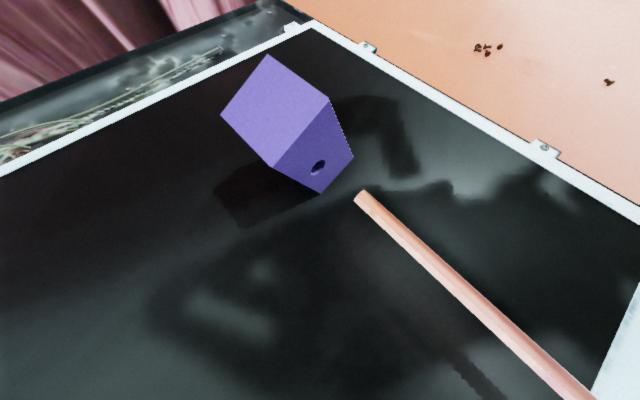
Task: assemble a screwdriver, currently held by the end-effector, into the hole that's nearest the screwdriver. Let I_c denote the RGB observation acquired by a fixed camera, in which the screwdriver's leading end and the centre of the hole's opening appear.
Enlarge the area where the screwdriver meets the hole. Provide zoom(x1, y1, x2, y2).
zoom(300, 100, 450, 250)
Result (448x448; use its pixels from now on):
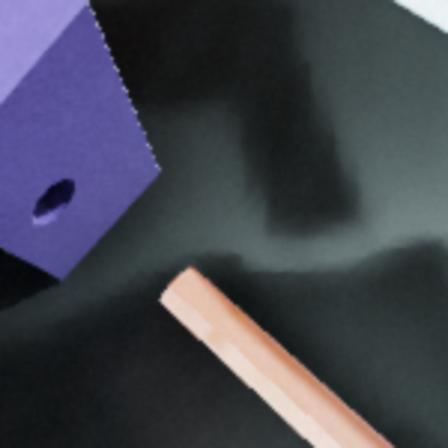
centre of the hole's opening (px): (53, 202)
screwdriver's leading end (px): (175, 283)
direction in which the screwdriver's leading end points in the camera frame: [-0.66, -0.68, 0.34]
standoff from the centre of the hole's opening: 19 mm
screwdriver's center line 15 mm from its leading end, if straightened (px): (267, 365)
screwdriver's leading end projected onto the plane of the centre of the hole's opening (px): (74, 193)
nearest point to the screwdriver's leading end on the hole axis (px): (157, 297)
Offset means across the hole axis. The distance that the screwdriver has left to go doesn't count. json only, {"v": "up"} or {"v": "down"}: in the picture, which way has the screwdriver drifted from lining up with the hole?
{"v": "up"}
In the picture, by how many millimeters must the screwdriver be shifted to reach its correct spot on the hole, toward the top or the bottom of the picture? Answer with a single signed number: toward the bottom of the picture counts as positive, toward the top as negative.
+3 mm
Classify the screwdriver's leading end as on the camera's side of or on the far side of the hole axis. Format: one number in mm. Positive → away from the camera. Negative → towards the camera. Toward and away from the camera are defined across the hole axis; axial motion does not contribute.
+3
